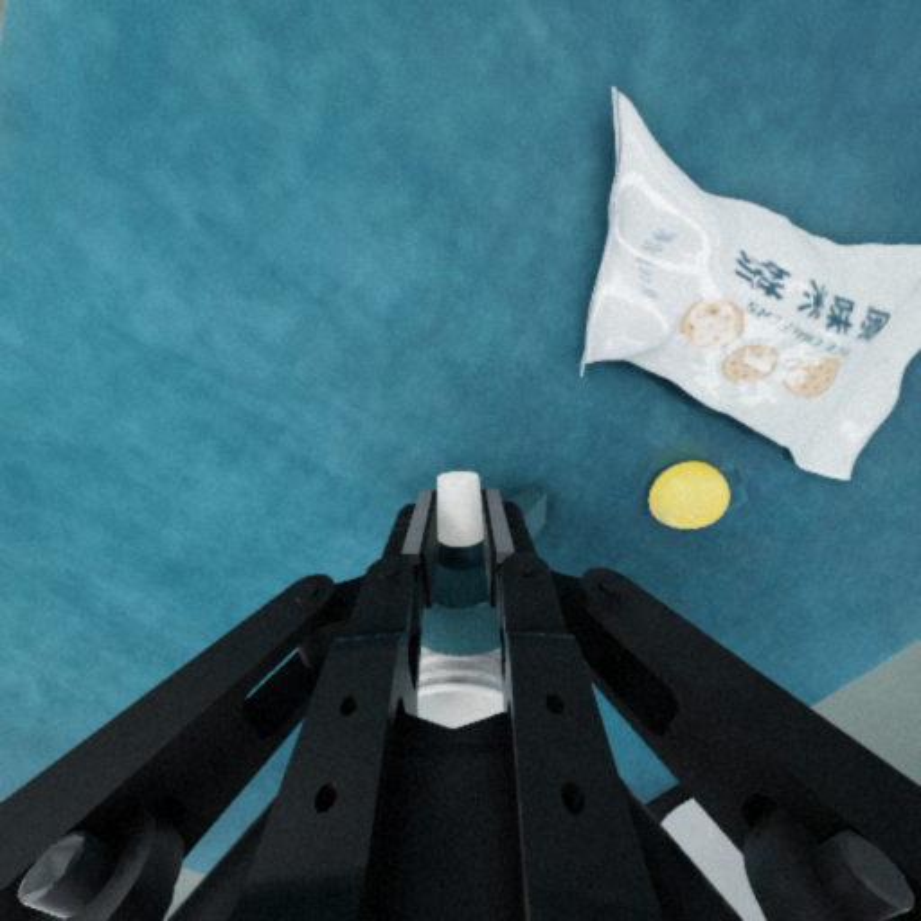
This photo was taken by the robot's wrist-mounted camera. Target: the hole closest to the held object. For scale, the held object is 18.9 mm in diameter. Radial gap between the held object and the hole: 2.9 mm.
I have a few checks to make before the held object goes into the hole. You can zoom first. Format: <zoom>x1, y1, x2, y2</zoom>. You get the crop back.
<zoom>360, 430, 580, 650</zoom>
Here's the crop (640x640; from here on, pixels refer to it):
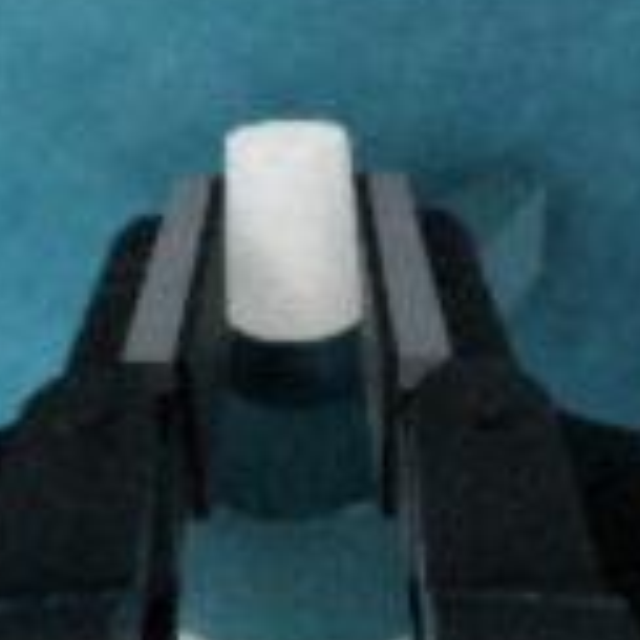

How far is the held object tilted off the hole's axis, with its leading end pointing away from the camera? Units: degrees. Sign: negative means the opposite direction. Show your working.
Leading end at [294, 308]
20 mm back along its center line: [287, 166]
If it were straight, that would be at [287, 172]
The difference has a component of 6.5 px away from the camera
At about 2.99 px/mm, that's 6.5 / 2.99 = 2.2 mm
Its rear end leans asin(2.2 / 20) = 6° that way, so its leading end points towards the camera
Answer: -6

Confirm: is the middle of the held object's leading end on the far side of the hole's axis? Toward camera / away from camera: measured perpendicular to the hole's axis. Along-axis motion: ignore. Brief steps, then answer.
Leading end at [294, 308], hole at [297, 356]
Gap along the axis ≈ 15.1 mm
Pushed straight in, it lands at [299, 401]
Its miss has a component of 45.5 px towards the camera
Scale that way ≈ 4.28 px/mm
Offset = 45.5 / 4.28 = 10.6 mm
Answer: No

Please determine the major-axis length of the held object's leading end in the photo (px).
139 px

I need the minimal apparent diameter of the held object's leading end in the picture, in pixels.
63 px

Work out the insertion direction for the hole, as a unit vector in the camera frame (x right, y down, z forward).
[0.05, 0.95, 0.30]

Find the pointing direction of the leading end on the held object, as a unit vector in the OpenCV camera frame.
[0.05, 0.98, 0.19]

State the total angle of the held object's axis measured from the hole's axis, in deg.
6°
